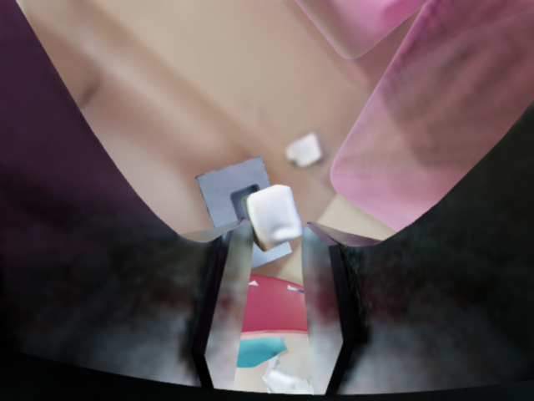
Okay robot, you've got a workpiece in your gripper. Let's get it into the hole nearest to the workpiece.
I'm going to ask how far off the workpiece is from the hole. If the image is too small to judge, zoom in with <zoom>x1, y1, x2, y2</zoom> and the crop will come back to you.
<zoom>200, 150, 340, 290</zoom>
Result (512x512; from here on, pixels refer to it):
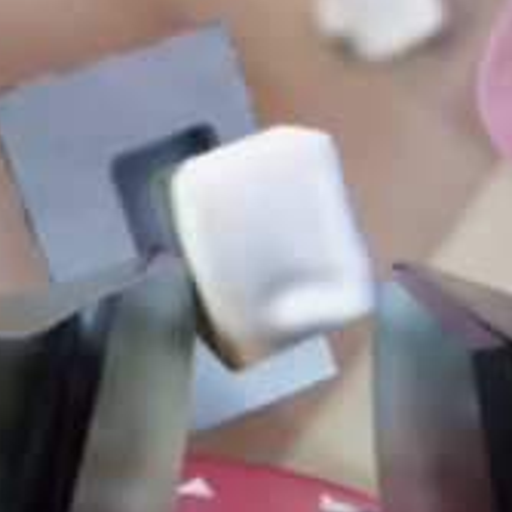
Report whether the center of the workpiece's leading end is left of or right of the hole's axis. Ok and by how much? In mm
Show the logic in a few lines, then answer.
Leading end at (246, 234), hole at (179, 201)
Gap along the axis ≈ 58.6 mm
Pushed straight in, it lands at (161, 191)
Its miss has a component of 18.8 px left
Scale that way ≈ 5.61 px/mm
Offset = 18.8 / 5.61 = 3.4 mm
Answer: left, 3.4 mm
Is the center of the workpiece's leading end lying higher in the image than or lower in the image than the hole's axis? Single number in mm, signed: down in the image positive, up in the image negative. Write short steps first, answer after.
Leading end at (246, 234), hole at (179, 201)
Gap along the axis ≈ 58.6 mm
Pushed straight in, it lands at (161, 191)
Its miss has a component of 9.9 px up in the image
Scale that way ≈ 5.67 px/mm
Offset = 9.9 / 5.67 = 1.7 mm
Answer: -1.7
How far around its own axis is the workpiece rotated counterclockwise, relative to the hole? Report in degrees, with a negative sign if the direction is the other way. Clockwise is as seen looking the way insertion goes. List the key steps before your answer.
Across its leading end, its midline runs from (172, 261) to (318, 207)
Matched to the hole, that would run from (172, 262) to (318, 206)
So it's rolled about 1° clockwise
Answer: -1
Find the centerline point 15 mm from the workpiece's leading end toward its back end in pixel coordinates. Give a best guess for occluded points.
(281, 252)
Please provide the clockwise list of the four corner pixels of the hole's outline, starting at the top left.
(103, 158), (212, 119), (252, 242), (147, 282)
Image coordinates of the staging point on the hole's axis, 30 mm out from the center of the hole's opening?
(219, 220)
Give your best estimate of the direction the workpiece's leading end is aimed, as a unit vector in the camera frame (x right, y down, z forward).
[-0.25, -0.08, 0.97]
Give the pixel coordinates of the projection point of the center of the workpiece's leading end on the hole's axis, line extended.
(273, 247)
